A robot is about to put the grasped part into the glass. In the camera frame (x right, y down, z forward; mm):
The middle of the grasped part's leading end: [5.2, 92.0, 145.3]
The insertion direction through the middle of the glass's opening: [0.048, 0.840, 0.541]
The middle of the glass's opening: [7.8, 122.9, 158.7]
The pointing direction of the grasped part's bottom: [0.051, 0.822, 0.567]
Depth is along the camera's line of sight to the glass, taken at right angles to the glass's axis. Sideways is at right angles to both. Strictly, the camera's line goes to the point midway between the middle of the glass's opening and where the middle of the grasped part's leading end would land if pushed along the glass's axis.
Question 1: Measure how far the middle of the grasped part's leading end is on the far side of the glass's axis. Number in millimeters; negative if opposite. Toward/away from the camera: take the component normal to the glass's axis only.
+5.5

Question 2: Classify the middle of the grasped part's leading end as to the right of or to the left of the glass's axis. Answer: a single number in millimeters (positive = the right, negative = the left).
-0.8

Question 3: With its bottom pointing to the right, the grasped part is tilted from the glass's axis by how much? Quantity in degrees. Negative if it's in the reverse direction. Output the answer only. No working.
0

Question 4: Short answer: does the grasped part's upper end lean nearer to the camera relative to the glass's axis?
Yes
